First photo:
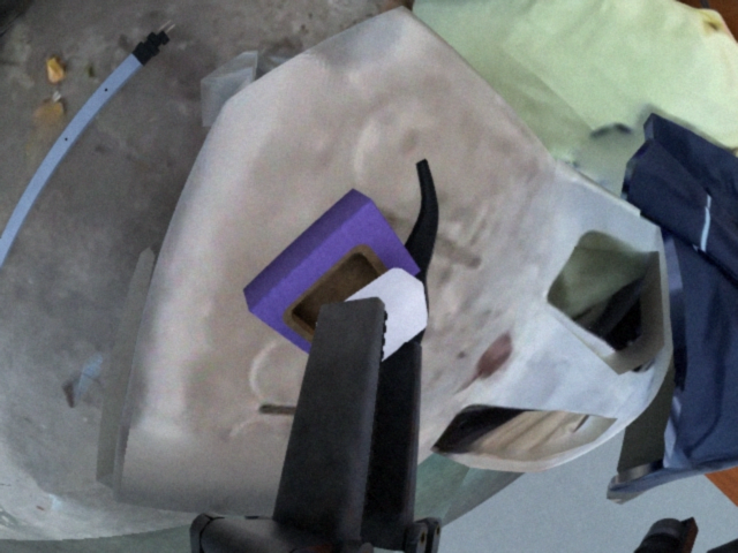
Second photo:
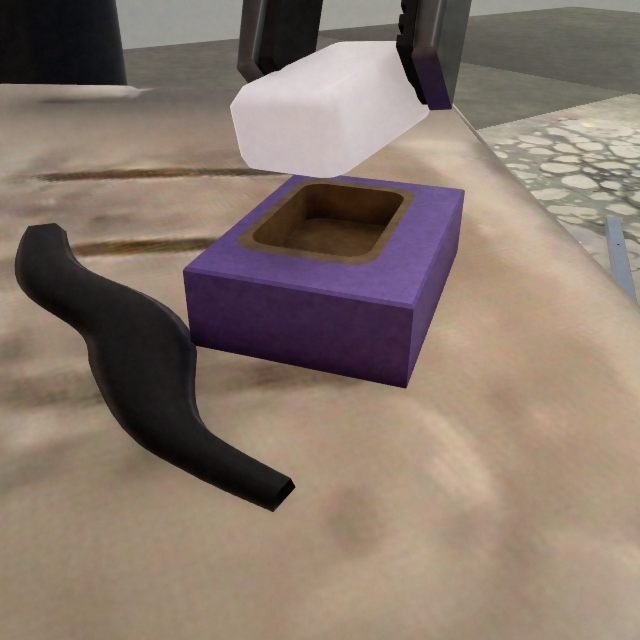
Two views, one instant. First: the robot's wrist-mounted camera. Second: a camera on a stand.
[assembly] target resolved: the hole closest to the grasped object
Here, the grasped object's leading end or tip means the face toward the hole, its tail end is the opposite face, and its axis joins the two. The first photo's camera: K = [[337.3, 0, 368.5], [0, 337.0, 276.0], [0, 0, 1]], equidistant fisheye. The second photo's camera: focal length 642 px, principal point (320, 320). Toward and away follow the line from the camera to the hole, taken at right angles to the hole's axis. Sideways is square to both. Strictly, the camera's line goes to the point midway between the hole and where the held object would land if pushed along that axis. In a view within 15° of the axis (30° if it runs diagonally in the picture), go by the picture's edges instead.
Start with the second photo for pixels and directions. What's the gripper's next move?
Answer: Swing the grasped object's tail end 9° to the right and 4° away from the viewer, pivoting on its leading end. Roll it 17° anticlockwise, as seen from its tail end. Move the grasped object 2 mm to the left and 5 mm away from the viewer. Then push it straight in.
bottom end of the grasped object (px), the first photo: (363, 312)
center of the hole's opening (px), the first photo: (340, 299)
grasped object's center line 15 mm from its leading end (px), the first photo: (387, 334)
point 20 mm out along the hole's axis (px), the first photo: (360, 326)
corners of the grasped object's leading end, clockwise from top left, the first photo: (310, 321), (397, 262), (406, 305), (331, 359)
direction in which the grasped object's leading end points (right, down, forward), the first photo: [-0.58, -0.45, 0.68]
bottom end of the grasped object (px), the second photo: (341, 142)
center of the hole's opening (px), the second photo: (333, 215)
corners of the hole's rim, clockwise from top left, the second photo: (244, 241), (308, 181), (408, 193), (365, 259)
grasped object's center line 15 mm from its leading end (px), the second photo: (331, 69)
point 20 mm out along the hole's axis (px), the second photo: (334, 129)
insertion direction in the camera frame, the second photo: [0.00, 0.86, 0.52]
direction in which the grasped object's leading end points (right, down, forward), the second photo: [0.15, 0.82, 0.56]
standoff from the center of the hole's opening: 19 mm
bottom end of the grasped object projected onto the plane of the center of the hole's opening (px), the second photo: (339, 223)
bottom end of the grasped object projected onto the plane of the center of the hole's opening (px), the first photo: (344, 289)
